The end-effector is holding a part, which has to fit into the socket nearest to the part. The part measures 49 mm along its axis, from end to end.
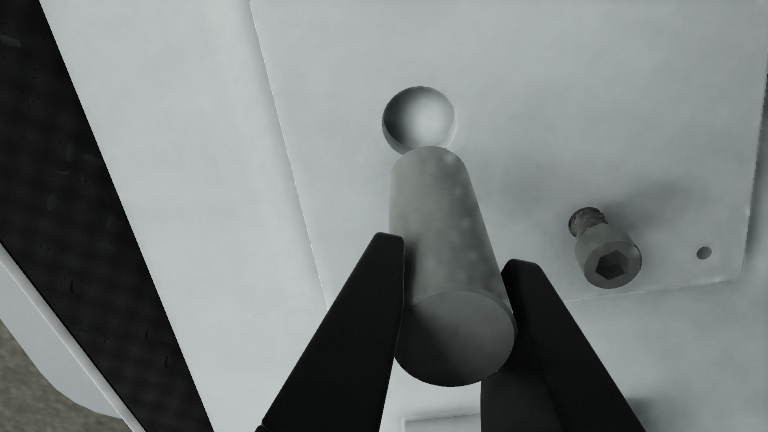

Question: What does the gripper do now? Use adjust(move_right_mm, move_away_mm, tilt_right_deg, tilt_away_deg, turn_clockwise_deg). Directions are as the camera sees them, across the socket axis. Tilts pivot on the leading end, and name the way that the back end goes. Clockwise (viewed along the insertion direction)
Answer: adjust(-0.5, -4.7, -1, 0, 0)

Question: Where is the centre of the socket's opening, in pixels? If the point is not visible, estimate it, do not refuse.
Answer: [419, 123]

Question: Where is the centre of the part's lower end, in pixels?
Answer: [428, 183]

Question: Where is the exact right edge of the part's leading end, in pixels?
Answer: [469, 178]

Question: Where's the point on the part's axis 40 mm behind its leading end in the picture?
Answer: [447, 298]

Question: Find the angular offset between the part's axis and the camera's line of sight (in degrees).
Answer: 24°

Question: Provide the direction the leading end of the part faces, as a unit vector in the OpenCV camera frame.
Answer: [0.00, -0.45, 0.89]

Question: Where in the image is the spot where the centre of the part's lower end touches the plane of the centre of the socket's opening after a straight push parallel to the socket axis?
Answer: [423, 142]

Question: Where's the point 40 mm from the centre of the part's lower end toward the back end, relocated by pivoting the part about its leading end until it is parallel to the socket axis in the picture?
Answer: [442, 299]
